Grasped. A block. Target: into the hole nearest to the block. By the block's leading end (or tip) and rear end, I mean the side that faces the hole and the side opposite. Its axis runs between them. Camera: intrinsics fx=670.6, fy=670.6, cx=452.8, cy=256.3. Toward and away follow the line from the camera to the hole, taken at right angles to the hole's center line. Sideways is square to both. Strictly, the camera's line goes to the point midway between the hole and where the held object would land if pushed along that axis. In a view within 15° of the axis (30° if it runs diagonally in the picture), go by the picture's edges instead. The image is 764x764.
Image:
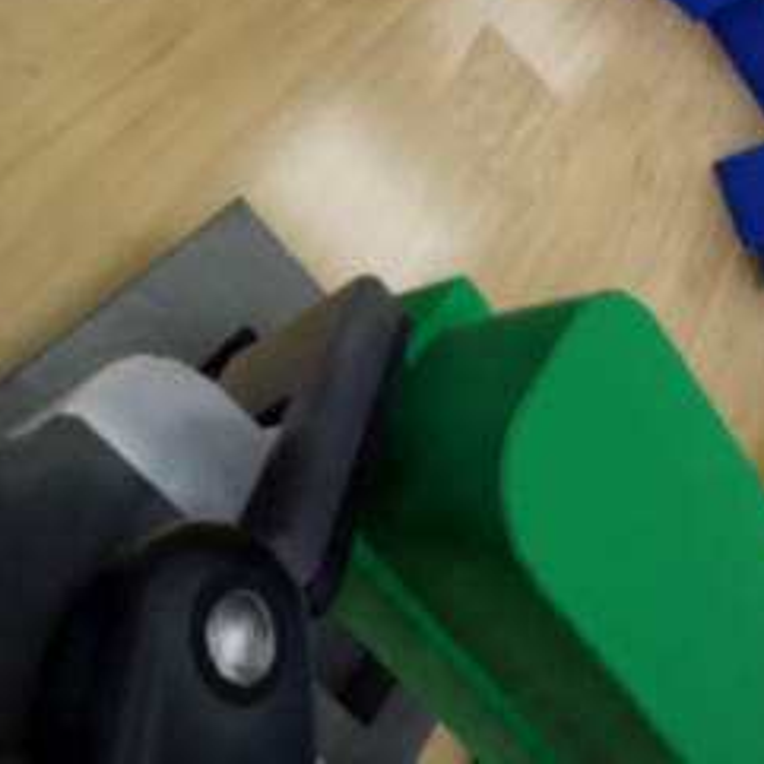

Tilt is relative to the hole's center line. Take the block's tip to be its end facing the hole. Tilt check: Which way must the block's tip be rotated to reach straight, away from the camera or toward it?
The tip must be rotated 6.0° away from the camera.
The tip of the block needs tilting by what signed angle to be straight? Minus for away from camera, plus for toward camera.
-6.0°
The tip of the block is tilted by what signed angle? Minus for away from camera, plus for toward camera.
+6.0°
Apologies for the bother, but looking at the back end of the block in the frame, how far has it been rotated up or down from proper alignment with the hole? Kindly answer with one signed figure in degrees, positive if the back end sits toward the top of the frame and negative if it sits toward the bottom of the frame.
+1.7°
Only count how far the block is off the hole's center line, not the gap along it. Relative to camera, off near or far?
Far
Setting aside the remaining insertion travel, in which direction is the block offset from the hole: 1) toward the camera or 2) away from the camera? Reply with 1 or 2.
2
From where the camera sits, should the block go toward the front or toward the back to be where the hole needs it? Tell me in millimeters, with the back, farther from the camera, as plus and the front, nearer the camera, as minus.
-5 mm
